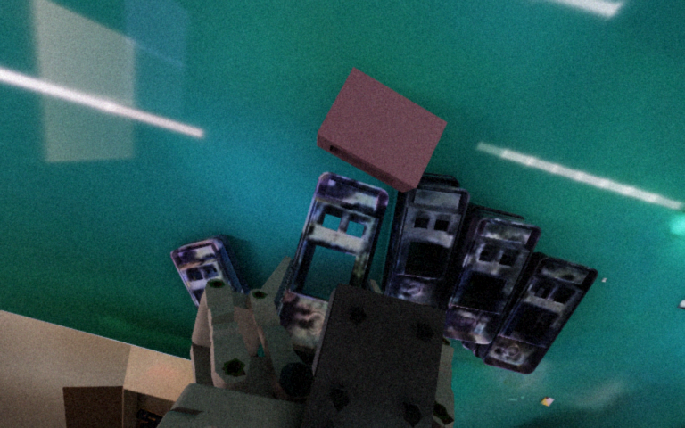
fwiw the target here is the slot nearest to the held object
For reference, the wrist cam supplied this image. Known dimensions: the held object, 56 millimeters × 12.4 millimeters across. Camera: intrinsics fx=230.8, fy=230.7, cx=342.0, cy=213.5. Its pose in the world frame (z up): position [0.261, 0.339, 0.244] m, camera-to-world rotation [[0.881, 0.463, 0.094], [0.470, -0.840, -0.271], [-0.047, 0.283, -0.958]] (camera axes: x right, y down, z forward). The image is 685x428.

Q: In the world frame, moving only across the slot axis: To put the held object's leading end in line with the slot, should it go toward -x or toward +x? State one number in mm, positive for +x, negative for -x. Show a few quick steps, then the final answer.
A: Move to the right ≈ 0.1 mm, along [1.00, 0.03, 0.07]
Move away from the viewer ≈ -9.0 mm, along [0.08, -0.38, -0.92]
x: 0.1 × 1.0 + -9.0 × 0.08 = -0.6 mm
Answer: -0.6
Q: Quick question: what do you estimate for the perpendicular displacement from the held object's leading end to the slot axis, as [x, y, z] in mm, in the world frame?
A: [-0.7, 3.4, 8.4]
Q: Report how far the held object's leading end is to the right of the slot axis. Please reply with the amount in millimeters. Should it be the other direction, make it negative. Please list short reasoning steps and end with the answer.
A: Leading end at (355, 182), slot at (363, 166)
Gap along the axis ≈ 11.4 mm
Pushed straight in, it lands at (361, 169)
Its miss has a component of 0.1 px to the left
Scale that way ≈ 1.29 px/mm
Offset = 0.1 / 1.29 = 0.1 mm
Answer: -0.1
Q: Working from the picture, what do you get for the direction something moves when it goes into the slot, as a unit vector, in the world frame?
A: [0.00, 0.93, -0.38]
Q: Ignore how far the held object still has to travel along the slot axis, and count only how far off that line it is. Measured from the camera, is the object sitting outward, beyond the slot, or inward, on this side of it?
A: Outward
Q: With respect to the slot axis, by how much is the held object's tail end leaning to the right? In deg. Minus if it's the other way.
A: 11
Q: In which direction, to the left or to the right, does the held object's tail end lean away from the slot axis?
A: right
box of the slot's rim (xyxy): [329, 144, 399, 185]
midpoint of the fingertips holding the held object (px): (327, 279)
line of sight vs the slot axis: 71 degrees
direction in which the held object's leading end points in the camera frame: [0.27, -0.95, 0.12]
